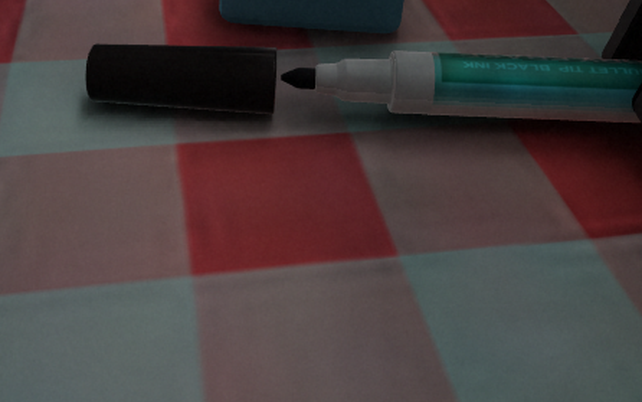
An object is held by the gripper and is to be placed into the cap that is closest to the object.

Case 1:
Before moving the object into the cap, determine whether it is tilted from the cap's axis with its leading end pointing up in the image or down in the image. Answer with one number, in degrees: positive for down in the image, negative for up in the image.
1
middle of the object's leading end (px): (281, 77)
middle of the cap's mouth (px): (275, 80)
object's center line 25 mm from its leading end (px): (385, 81)
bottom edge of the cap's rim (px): (274, 103)
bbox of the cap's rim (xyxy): [274, 58, 276, 103]
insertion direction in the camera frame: [-1.00, -0.05, 0.00]
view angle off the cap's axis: 90 degrees
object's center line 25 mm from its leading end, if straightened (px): (385, 82)
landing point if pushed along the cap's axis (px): (275, 77)
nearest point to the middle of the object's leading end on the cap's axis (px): (281, 80)
